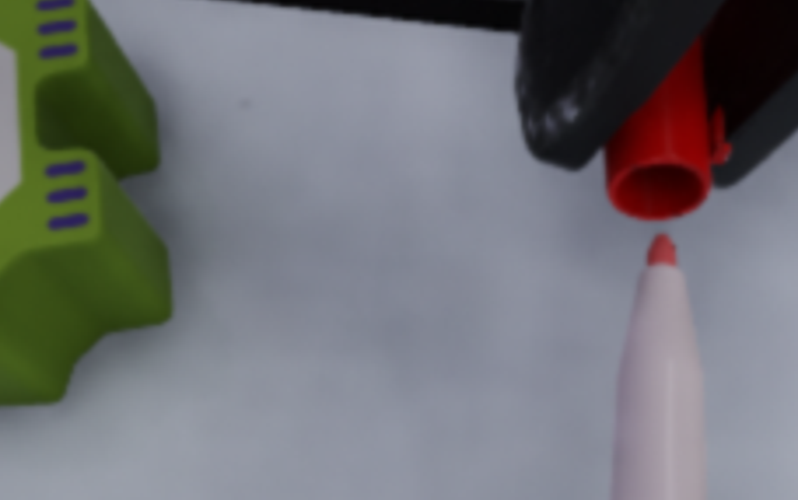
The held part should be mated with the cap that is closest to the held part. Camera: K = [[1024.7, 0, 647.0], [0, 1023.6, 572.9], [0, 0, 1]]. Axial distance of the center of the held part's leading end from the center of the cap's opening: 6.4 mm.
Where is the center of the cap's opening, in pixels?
(659,191)

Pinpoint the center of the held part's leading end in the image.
(662,235)

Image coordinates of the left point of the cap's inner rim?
(615,195)

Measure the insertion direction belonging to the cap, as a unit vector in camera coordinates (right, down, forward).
[-0.06, -0.97, 0.24]

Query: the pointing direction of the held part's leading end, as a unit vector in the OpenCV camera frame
[0.02, -0.97, 0.25]

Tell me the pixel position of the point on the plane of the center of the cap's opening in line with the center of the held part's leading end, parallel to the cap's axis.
(658,177)

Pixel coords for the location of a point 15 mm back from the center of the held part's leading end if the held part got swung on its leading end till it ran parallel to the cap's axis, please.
(673,379)

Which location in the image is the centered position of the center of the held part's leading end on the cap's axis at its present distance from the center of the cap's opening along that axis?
(663,248)

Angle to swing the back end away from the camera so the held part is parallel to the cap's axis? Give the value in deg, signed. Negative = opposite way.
1

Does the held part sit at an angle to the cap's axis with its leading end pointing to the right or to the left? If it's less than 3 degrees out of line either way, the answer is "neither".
right

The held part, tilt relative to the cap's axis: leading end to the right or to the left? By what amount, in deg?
5 degrees right

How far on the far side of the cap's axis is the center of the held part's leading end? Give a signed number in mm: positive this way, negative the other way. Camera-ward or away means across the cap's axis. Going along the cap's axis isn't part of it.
-2.2

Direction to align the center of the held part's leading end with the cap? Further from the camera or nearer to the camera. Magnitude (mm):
2.2 mm further
